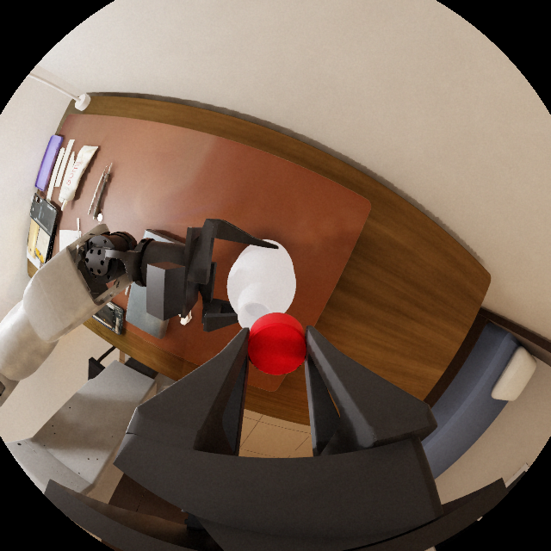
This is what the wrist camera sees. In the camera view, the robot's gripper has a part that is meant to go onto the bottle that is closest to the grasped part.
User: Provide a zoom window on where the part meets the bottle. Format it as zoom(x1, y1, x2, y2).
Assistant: zoom(210, 280, 360, 430)
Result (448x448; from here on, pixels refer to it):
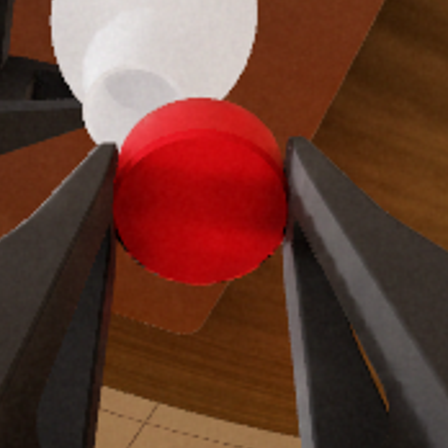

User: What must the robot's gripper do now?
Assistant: Move the part 14.3 mm left and 2.3 mm away from the camera. Then push it straight on.

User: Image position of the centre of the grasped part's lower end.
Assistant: (199, 174)

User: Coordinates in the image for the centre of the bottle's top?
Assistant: (135, 113)

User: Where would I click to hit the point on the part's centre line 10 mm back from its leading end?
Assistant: (200, 199)

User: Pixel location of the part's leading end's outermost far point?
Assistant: (192, 243)

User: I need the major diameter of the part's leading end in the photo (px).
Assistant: 166

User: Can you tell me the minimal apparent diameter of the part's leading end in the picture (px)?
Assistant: 146

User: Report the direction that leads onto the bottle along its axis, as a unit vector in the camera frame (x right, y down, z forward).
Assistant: [-0.01, -0.20, 0.98]

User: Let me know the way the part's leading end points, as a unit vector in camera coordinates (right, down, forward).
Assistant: [-0.01, -0.18, 0.98]

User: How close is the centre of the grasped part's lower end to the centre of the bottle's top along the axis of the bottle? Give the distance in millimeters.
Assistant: 31.7 mm

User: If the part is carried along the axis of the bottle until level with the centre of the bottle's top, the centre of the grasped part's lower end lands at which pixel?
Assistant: (197, 110)

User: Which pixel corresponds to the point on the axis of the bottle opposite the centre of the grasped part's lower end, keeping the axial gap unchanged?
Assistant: (122, 178)
